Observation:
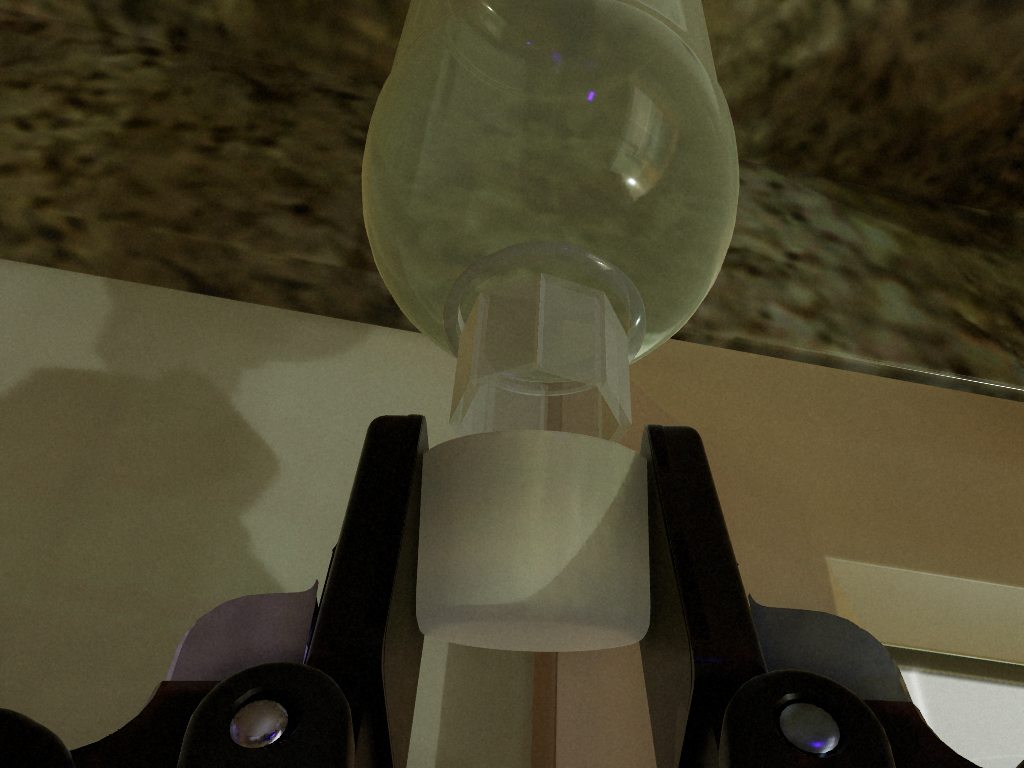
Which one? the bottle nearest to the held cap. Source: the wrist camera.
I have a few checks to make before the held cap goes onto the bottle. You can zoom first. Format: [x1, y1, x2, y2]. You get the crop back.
[370, 330, 760, 720]
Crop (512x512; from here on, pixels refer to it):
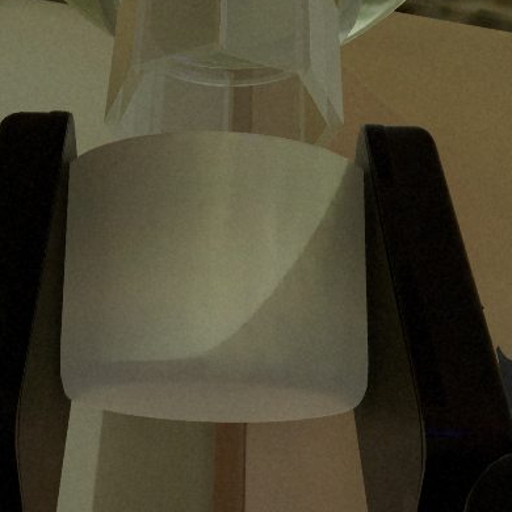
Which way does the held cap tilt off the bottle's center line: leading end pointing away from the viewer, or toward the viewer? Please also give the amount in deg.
18 degrees toward
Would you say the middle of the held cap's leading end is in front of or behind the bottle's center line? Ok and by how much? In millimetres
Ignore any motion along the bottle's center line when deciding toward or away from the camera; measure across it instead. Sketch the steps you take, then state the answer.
Leading end at (216, 185), bottle at (222, 123)
Gap along the axis ≈ 7.4 mm
Pushed straight on, it lands at (219, 122)
Its miss has a component of 0.9 px toward the viewer
Scale that way ≈ 6.69 px/mm
Offset = 0.9 / 6.69 = 0.1 mm
Final answer: 0.1 mm in front
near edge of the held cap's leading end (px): (219, 129)
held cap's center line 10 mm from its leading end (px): (213, 294)
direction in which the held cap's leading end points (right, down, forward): [0.04, -0.91, 0.41]
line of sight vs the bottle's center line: 50 degrees
